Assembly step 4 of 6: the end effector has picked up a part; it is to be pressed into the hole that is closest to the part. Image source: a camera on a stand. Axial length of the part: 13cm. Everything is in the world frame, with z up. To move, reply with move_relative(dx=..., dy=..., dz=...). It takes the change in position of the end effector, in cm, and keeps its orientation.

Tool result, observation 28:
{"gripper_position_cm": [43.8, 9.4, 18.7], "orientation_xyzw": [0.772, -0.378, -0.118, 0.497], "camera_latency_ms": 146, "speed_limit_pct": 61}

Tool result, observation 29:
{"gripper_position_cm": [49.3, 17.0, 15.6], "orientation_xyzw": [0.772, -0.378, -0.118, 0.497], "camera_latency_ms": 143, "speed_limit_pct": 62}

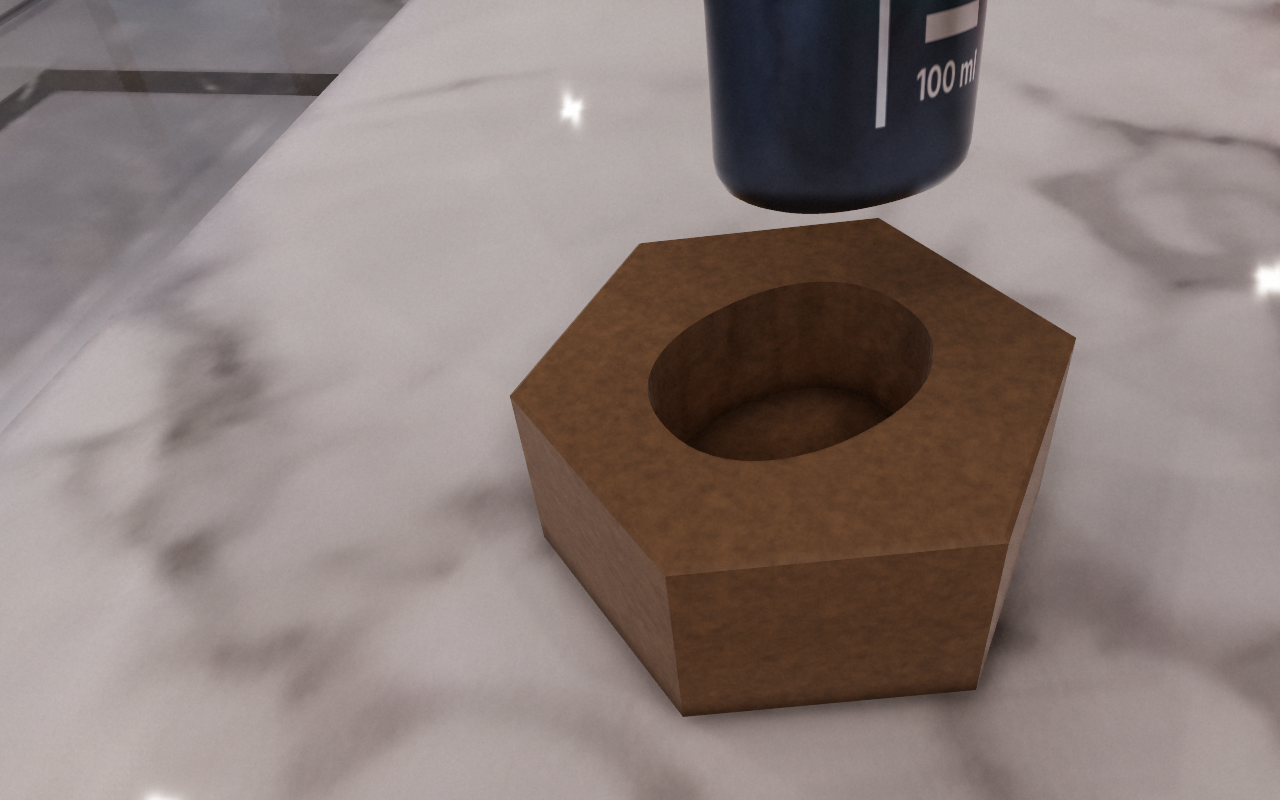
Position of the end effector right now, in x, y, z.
[49.3, 17.0, 15.6]
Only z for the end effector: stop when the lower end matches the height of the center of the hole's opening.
move_relative(dx=0.0, dy=0.0, dz=-2.0)
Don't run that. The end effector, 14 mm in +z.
move_relative(dx=0.0, dy=0.0, dz=1.4)
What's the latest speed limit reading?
62%
